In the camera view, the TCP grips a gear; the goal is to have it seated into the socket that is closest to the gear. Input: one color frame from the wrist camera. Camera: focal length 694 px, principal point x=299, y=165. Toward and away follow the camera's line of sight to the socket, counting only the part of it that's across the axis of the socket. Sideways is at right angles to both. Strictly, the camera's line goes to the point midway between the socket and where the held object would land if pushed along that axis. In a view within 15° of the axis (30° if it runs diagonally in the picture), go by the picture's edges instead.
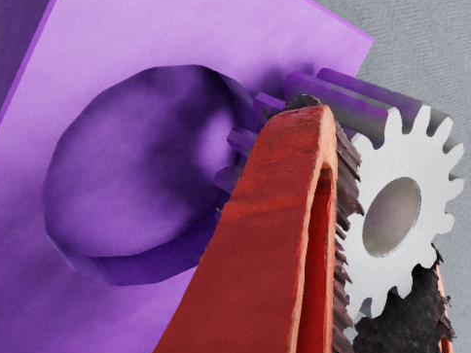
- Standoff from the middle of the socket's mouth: 5.9 mm
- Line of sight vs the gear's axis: 47.7°
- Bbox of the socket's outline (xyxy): [41, 64, 268, 286]
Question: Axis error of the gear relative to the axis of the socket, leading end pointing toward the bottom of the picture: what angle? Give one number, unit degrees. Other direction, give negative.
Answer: 6.7
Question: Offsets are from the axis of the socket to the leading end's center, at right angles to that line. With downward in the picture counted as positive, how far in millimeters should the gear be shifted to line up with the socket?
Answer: +18.2 mm
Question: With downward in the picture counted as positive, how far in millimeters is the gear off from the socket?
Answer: -18.2 mm
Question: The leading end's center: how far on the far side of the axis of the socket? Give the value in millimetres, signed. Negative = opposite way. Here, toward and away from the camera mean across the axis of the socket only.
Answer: 19.2
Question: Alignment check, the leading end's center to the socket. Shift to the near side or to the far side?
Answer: Near side
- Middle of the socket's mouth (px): x=165, y=181
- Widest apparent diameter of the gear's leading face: 209 px
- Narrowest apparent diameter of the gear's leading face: 142 px
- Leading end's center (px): x=298, y=169
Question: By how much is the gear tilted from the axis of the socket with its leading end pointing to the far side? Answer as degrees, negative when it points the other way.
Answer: -0.4
